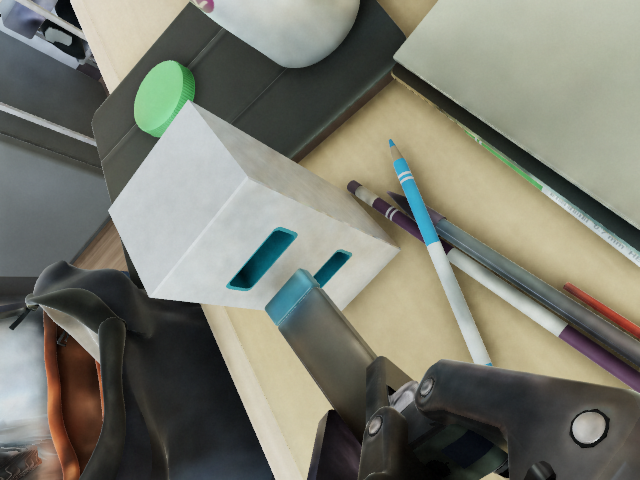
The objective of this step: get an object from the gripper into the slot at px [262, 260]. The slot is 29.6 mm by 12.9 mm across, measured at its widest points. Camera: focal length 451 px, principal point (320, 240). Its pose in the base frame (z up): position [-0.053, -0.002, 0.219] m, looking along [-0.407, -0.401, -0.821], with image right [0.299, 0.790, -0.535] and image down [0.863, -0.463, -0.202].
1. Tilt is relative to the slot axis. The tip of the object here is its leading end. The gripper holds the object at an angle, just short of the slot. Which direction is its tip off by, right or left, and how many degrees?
Left, 2 degrees
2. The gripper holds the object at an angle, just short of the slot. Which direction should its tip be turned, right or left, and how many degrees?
Right, 2 degrees
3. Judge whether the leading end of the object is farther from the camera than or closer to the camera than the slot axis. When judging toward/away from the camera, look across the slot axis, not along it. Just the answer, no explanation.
farther
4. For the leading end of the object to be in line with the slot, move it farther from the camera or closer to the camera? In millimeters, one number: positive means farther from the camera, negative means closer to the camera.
-17.1
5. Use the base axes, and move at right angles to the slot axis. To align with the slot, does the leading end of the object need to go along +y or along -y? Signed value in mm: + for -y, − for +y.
-6.0
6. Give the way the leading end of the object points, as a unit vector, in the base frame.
[-0.94, -0.35, 0.02]
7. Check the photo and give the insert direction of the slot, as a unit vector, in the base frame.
[-0.95, -0.33, 0.00]
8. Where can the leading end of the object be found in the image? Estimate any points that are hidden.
(284, 288)
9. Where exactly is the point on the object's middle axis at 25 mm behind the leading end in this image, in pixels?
(319, 334)
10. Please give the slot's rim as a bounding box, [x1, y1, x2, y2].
[227, 228, 296, 289]
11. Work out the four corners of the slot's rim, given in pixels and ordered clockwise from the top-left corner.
(275, 228), (296, 236), (249, 289), (227, 285)
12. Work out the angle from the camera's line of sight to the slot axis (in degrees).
57
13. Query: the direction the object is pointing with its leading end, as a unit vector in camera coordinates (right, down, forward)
[-0.57, -0.65, 0.50]
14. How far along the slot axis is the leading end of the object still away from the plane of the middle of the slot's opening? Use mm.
6.1 mm
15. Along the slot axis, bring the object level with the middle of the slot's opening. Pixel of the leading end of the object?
(277, 277)
